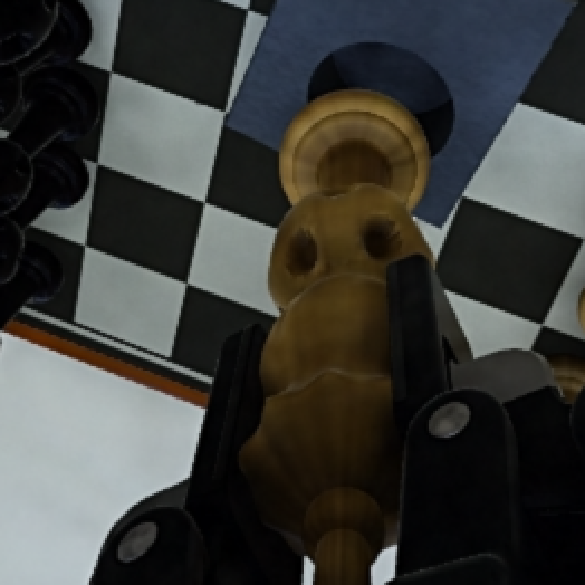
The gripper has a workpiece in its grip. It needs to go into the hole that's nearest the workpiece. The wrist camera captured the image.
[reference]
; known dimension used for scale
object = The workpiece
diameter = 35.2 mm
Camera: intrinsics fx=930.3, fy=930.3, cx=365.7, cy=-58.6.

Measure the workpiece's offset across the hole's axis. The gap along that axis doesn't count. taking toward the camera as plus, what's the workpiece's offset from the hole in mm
-1.4 mm
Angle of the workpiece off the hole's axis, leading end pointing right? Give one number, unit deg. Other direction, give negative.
-8
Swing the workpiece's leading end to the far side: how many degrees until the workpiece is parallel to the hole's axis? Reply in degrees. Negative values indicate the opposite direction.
-16
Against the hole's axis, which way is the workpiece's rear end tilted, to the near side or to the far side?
near side
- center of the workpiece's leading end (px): (354, 157)
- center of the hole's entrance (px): (379, 108)
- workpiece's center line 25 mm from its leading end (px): (353, 206)
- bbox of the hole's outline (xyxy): [307, 41, 454, 170]
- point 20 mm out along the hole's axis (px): (362, 155)
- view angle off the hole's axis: 36 degrees
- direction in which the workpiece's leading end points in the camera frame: [0.00, -0.19, 0.98]
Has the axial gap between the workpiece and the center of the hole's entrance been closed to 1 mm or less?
no
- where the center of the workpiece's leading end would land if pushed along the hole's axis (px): (372, 110)
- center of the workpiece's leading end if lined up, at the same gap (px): (362, 155)
